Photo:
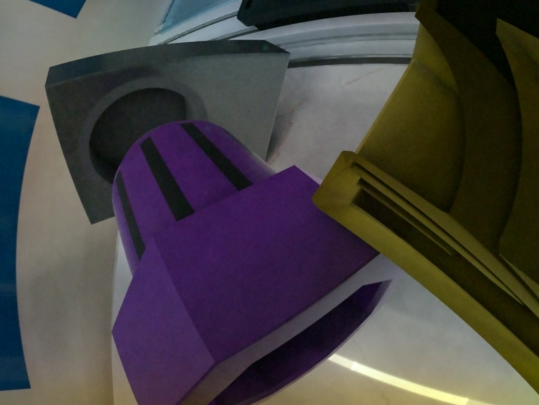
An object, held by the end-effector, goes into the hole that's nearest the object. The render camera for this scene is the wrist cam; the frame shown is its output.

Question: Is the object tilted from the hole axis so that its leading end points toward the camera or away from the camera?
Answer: away
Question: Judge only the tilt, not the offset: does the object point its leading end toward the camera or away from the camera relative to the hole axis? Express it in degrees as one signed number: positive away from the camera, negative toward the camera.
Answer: +10
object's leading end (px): (177, 179)
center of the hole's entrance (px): (146, 143)
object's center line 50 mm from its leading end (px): (242, 278)
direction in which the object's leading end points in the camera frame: [-0.55, -0.56, 0.61]
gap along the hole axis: 30 mm
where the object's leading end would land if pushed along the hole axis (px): (154, 137)
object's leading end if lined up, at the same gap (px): (167, 185)
